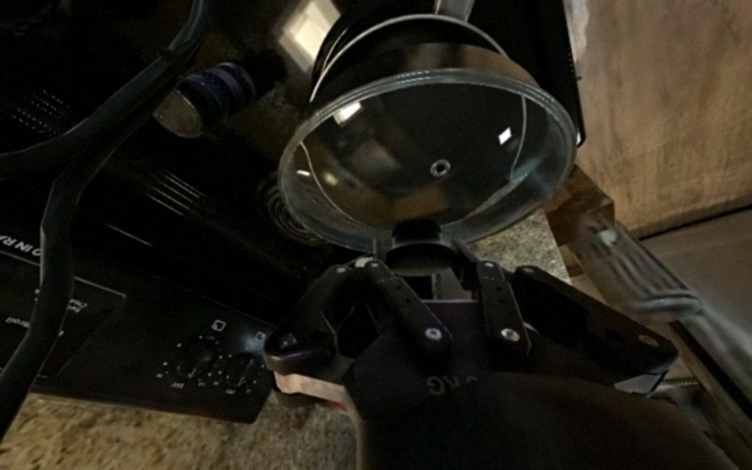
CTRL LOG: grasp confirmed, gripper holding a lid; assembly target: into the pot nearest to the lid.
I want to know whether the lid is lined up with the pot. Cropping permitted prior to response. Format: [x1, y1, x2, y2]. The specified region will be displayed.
[290, 0, 700, 410]
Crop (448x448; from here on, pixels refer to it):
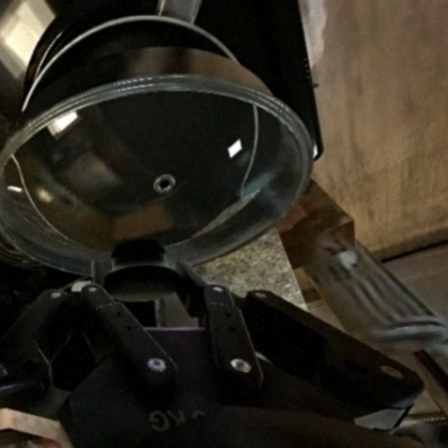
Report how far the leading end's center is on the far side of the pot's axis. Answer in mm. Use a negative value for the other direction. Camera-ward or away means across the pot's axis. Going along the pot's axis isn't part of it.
-0.1
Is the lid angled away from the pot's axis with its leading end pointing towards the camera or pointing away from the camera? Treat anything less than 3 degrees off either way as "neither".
towards
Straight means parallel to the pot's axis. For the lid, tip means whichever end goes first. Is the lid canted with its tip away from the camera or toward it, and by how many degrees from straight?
Tip toward the camera, 19°
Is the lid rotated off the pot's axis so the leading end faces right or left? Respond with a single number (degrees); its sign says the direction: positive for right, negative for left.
-1
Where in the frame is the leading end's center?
(132, 196)
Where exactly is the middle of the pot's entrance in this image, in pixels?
(129, 174)
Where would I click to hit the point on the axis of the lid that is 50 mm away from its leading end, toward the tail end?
(137, 252)
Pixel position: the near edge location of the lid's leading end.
(123, 50)
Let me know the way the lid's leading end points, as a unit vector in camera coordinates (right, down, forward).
[0.00, -0.90, 0.43]
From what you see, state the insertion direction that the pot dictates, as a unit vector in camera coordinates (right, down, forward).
[0.07, -0.71, 0.70]
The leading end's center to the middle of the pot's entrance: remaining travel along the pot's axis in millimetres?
36.5 mm
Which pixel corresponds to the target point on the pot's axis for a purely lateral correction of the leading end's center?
(131, 196)
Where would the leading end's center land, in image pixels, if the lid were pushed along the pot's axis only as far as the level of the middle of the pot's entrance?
(130, 174)
